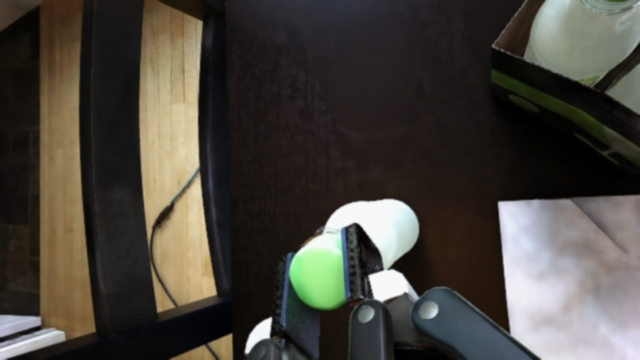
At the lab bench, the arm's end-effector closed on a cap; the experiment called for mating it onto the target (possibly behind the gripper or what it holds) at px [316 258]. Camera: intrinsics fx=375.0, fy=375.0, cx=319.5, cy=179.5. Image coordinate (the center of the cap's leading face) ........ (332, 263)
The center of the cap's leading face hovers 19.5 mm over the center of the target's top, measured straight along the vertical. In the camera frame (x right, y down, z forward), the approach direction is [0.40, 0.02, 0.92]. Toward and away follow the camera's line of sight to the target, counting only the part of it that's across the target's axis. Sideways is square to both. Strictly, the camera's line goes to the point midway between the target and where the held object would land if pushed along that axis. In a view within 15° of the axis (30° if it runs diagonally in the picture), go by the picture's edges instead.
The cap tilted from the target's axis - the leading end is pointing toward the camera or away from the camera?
away

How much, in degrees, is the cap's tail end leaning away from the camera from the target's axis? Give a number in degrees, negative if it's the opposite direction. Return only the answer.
-3

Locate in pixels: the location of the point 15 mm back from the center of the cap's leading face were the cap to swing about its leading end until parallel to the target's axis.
(318, 270)

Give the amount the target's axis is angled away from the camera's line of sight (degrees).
26°

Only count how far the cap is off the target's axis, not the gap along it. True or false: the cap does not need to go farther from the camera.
False

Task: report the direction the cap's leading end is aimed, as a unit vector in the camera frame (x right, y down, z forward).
[0.29, -0.09, 0.95]

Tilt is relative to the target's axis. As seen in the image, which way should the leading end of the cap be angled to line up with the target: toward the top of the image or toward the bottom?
bottom

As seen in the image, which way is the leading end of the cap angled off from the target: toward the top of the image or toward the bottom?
top

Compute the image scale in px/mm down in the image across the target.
2.2

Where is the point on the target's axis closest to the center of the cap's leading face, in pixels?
(298, 265)

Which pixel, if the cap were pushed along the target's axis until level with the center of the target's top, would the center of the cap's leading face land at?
(348, 255)

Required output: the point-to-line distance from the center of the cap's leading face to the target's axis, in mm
15.8 mm
